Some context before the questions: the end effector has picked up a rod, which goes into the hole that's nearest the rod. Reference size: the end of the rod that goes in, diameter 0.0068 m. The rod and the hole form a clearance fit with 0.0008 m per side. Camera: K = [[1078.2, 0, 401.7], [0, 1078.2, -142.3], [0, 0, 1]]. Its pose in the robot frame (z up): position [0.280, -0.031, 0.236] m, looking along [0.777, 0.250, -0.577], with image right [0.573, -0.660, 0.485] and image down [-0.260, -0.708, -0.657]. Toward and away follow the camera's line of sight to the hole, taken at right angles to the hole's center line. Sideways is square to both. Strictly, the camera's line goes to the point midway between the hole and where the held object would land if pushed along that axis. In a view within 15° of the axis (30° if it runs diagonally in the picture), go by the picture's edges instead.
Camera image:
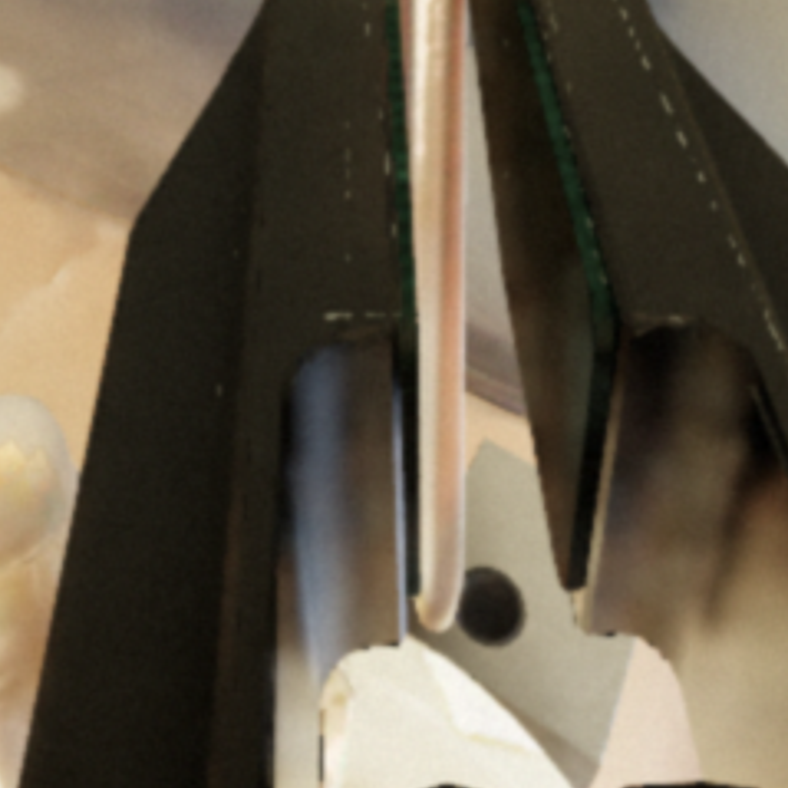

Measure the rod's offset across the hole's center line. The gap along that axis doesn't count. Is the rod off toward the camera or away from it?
toward

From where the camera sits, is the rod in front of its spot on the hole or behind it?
in front
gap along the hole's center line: 2.4 mm

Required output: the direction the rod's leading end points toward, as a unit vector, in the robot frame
[0.10, -0.55, -0.83]
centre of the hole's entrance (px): (488, 605)

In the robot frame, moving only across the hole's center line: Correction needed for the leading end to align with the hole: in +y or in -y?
-y
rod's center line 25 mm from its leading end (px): (435, 485)
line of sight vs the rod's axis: 30 deg
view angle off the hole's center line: 33 deg
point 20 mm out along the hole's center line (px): (522, 512)
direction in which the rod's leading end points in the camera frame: [0.02, 0.91, 0.42]

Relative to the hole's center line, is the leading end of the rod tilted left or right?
right

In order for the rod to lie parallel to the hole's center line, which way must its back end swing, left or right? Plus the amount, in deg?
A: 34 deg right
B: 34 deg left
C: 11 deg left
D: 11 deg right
D

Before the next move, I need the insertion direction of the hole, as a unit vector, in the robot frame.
[0.00, -0.40, -0.92]
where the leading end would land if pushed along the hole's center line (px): (433, 622)

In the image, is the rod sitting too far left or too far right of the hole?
Left
